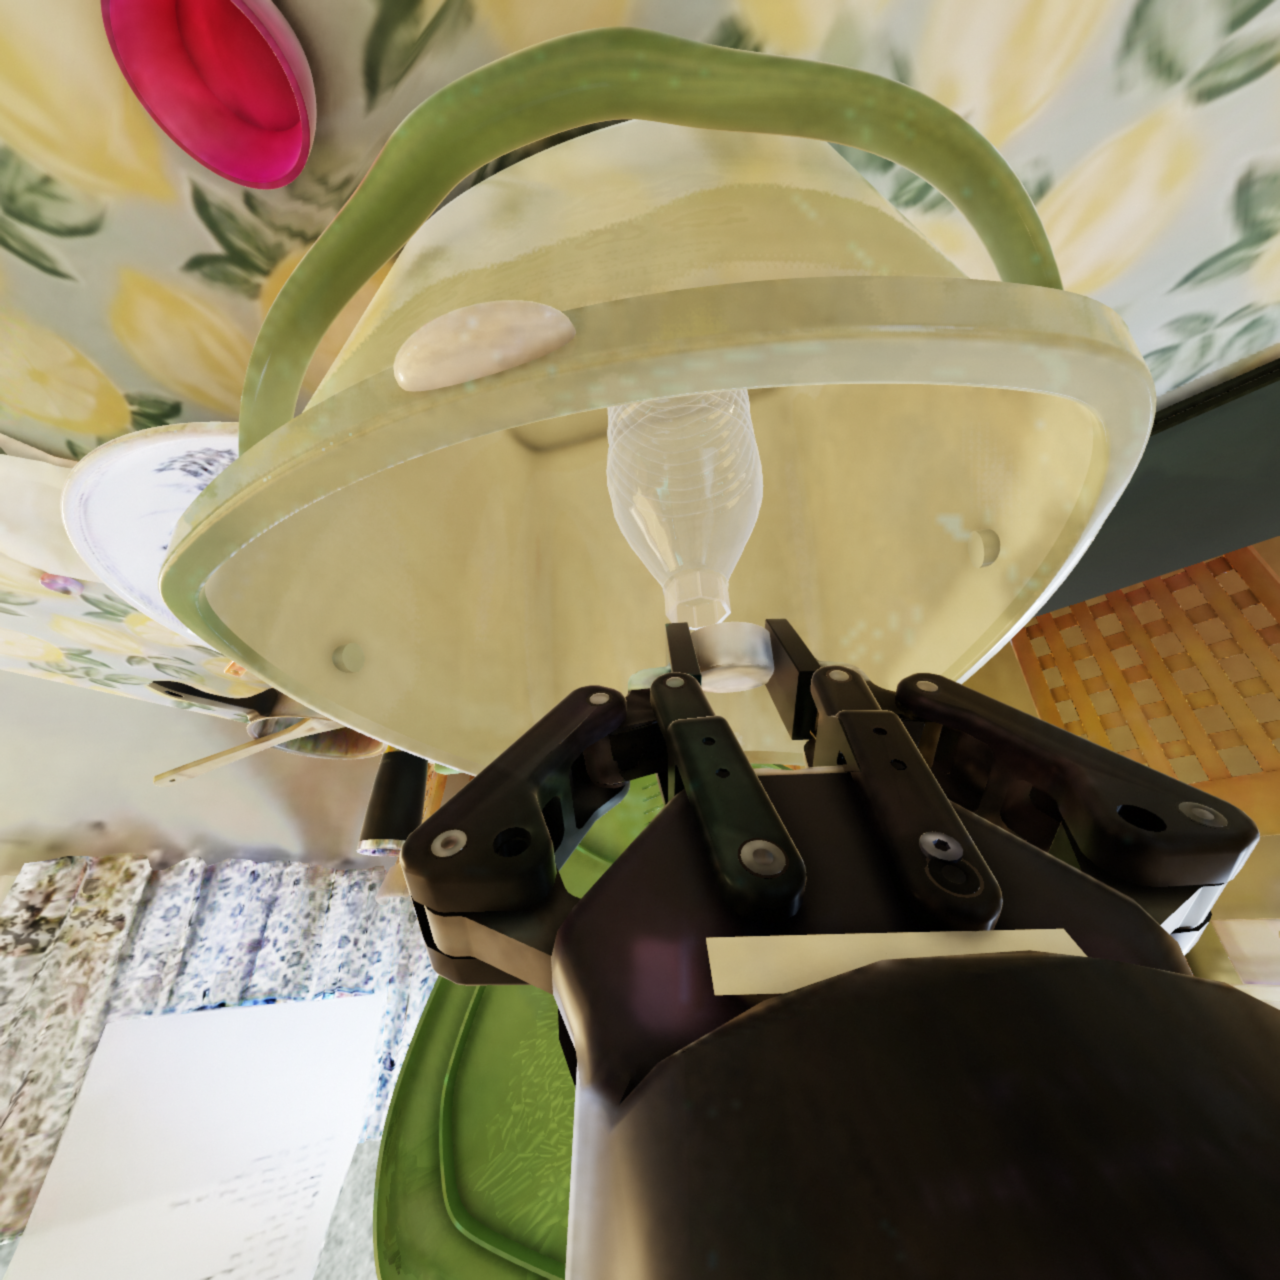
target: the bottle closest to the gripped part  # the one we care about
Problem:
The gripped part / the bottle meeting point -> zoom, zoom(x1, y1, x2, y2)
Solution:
zoom(660, 540, 850, 730)
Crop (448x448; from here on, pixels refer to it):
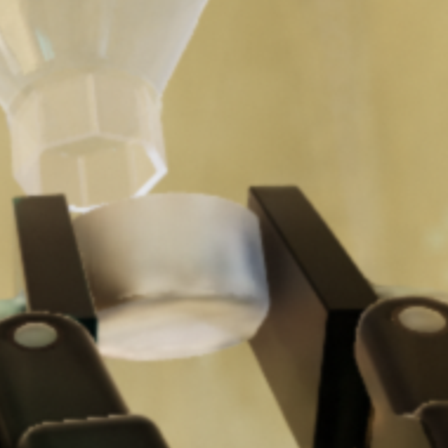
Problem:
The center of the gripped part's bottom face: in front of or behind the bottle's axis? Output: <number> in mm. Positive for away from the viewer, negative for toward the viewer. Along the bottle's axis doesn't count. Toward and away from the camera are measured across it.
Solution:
-9.4
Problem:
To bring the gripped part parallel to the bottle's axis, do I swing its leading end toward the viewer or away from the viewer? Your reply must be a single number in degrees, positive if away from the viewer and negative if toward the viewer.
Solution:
6
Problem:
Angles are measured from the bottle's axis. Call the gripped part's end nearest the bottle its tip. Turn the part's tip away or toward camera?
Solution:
away
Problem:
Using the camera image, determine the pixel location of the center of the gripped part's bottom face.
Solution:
(155, 233)
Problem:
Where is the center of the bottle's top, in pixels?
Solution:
(89, 174)
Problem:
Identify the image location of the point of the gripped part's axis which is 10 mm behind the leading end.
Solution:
(163, 301)
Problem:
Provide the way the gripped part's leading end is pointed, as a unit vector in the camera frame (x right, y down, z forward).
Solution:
[-0.03, -0.92, 0.40]
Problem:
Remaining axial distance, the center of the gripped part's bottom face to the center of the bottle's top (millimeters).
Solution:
16.6 mm
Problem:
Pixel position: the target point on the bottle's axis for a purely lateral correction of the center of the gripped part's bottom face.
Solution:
(99, 271)
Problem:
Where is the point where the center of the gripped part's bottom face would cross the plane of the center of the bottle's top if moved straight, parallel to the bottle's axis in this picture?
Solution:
(143, 132)
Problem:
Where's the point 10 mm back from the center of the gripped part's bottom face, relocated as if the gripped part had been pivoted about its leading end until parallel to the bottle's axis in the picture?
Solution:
(164, 298)
